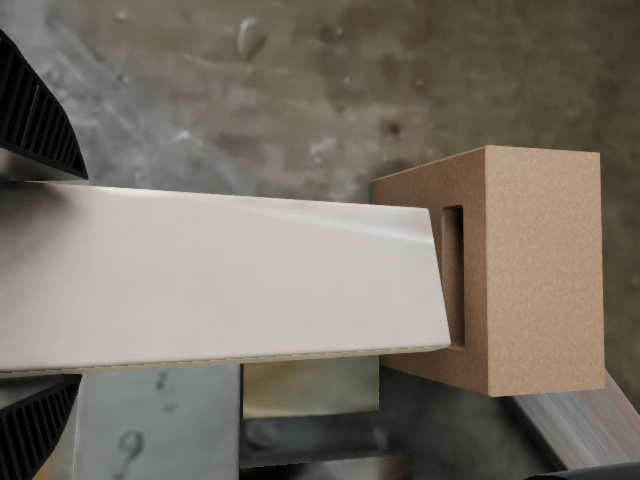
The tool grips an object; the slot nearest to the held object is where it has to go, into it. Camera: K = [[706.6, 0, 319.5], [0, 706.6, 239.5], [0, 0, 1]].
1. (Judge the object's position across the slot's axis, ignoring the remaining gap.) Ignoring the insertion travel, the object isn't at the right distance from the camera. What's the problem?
It's too close to the camera.
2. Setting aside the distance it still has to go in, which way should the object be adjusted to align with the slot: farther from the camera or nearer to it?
Farther
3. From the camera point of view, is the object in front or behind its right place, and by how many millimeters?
In front, 2 mm
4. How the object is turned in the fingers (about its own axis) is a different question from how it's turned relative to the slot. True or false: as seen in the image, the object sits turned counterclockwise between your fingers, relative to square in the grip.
True
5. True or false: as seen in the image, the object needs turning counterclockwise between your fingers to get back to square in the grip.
False
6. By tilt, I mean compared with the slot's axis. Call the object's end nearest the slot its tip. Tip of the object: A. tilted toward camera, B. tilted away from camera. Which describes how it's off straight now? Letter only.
B
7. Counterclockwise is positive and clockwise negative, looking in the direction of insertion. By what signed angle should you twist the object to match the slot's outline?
-14°
